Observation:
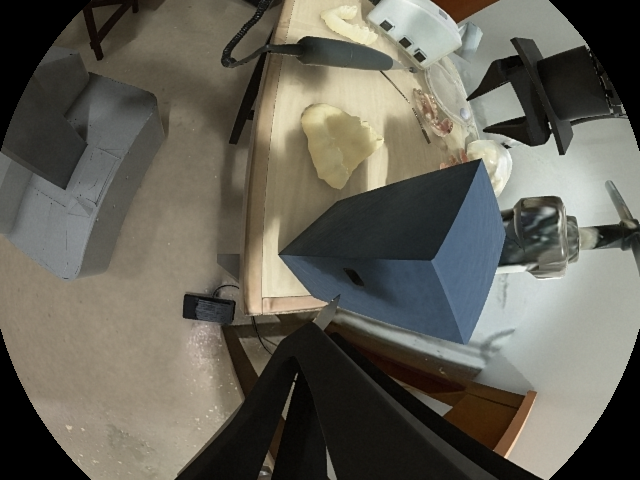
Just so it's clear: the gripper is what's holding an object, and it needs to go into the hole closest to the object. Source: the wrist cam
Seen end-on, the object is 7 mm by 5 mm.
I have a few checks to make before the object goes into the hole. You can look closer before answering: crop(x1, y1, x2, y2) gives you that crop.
crop(300, 240, 400, 340)
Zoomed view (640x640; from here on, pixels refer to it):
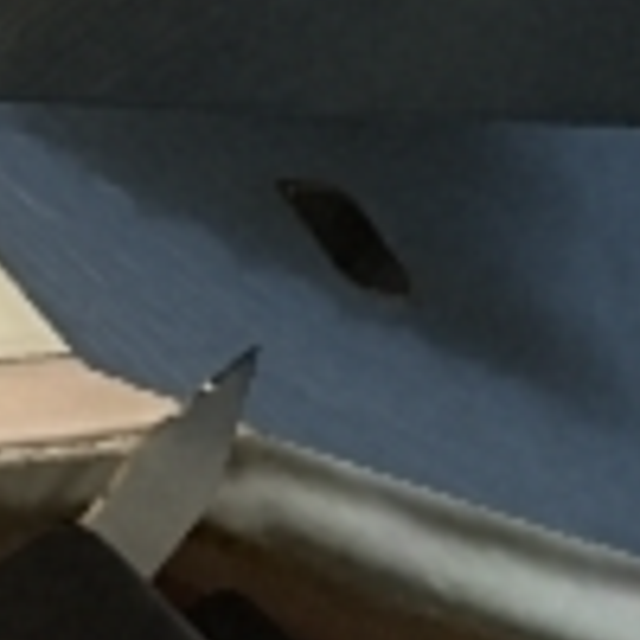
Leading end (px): (257, 348)
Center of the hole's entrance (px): (349, 242)
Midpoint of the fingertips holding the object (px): (66, 632)
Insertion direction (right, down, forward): [0.66, -0.63, 0.40]
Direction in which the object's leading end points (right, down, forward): [0.57, -0.68, 0.45]
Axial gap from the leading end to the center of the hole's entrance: 6.4 mm
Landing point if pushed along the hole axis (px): (324, 271)
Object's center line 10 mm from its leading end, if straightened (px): (143, 474)

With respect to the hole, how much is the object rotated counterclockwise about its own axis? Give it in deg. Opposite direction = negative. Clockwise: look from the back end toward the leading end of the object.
-2

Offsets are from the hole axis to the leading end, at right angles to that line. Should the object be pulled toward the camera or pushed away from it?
pulled

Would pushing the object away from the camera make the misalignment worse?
Yes

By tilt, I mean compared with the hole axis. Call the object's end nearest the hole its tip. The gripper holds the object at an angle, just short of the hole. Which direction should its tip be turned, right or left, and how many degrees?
Right, 6 degrees

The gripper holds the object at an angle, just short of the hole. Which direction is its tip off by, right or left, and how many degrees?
Left, 6 degrees
